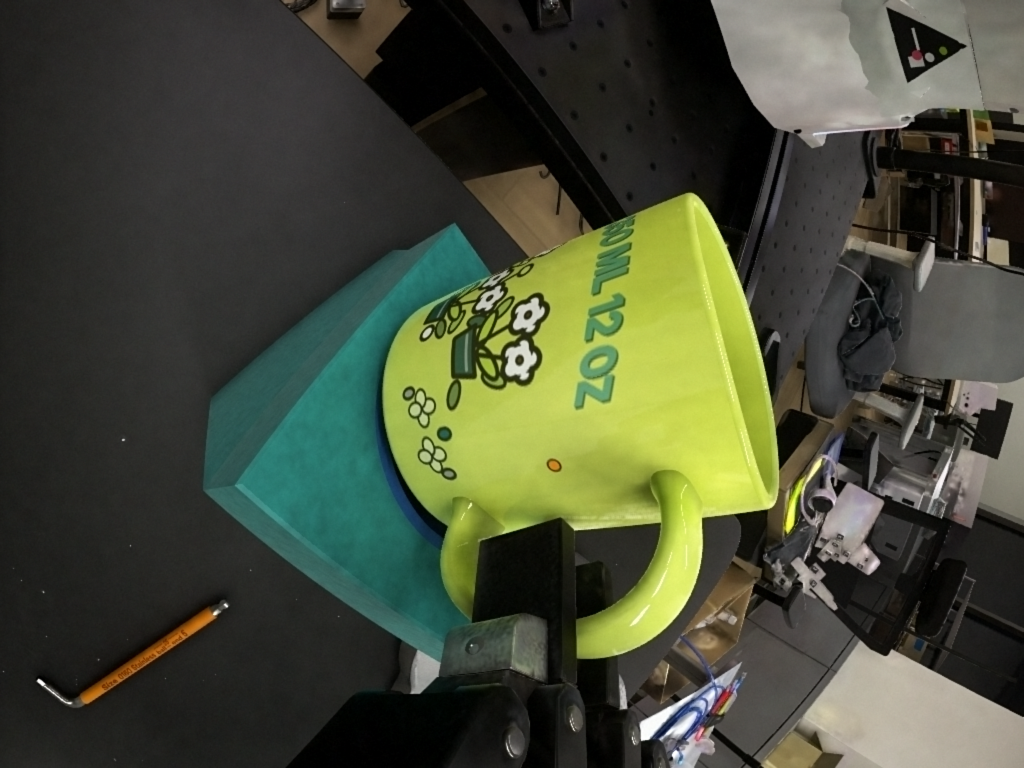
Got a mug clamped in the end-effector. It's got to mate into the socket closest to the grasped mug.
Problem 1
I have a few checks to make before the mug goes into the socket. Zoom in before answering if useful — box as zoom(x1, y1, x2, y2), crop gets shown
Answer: zoom(210, 60, 810, 660)
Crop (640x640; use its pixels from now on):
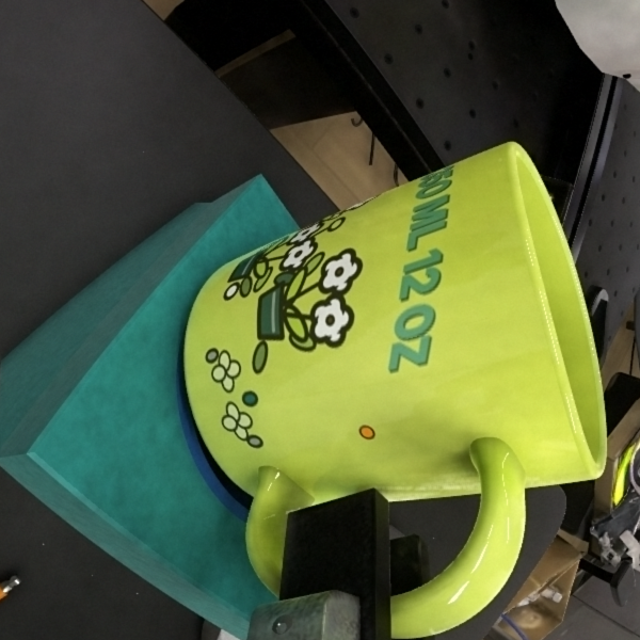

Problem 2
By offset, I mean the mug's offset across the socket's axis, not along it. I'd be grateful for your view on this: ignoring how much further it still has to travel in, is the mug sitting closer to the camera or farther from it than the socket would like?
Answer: closer

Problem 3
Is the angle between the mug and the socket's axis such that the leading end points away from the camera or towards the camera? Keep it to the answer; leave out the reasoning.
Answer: towards

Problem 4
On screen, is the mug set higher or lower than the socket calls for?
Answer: higher
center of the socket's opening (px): (287, 397)
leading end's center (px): (279, 379)
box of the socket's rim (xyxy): [188, 278, 357, 522]
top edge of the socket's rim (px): (260, 278)
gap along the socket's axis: 4.7 mm
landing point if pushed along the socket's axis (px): (269, 382)
